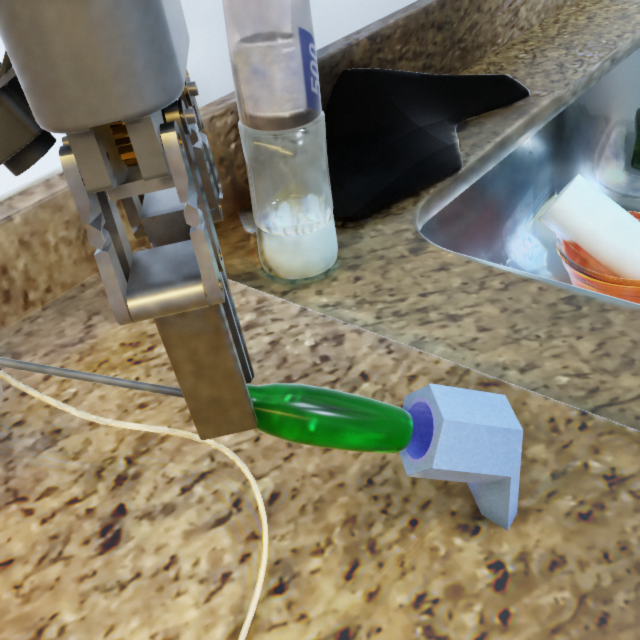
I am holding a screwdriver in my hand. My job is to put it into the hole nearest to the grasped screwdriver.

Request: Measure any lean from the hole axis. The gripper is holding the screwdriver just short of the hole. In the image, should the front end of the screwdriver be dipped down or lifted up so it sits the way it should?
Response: up
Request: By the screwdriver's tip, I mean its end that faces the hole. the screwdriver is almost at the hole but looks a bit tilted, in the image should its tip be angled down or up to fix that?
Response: its tip should be angled up.
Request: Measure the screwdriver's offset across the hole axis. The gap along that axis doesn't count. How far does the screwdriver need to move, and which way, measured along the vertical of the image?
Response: 1 mm toward the top
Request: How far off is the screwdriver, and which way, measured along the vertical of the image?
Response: 1 mm toward the bottom
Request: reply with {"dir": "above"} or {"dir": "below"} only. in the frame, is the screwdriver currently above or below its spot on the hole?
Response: {"dir": "below"}
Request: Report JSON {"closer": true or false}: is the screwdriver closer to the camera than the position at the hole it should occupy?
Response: {"closer": true}
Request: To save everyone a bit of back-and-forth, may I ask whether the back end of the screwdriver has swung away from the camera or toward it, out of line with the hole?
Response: Away
